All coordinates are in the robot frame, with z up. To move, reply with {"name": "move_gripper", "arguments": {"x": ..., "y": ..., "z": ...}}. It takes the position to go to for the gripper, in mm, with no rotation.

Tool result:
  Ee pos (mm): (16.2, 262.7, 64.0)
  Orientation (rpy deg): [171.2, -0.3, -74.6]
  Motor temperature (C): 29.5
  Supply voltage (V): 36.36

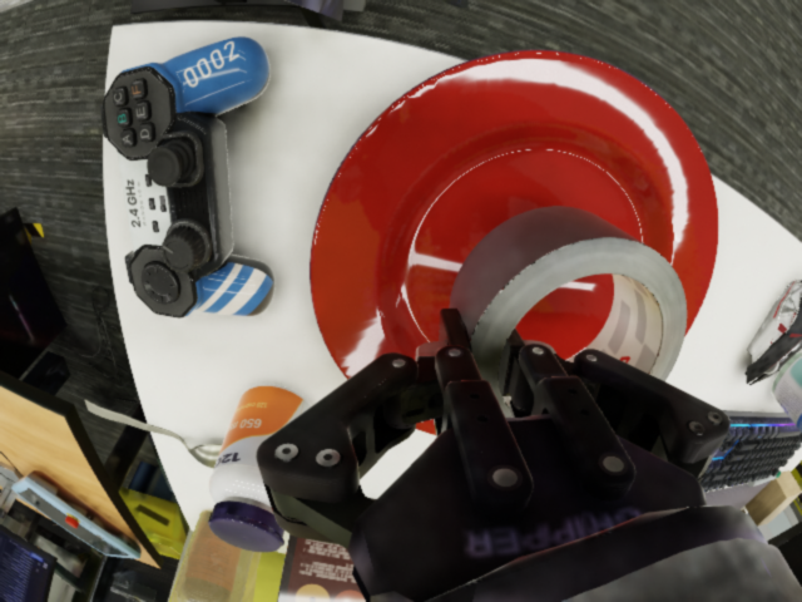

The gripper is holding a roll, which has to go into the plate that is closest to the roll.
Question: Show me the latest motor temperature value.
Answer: 29.5 C
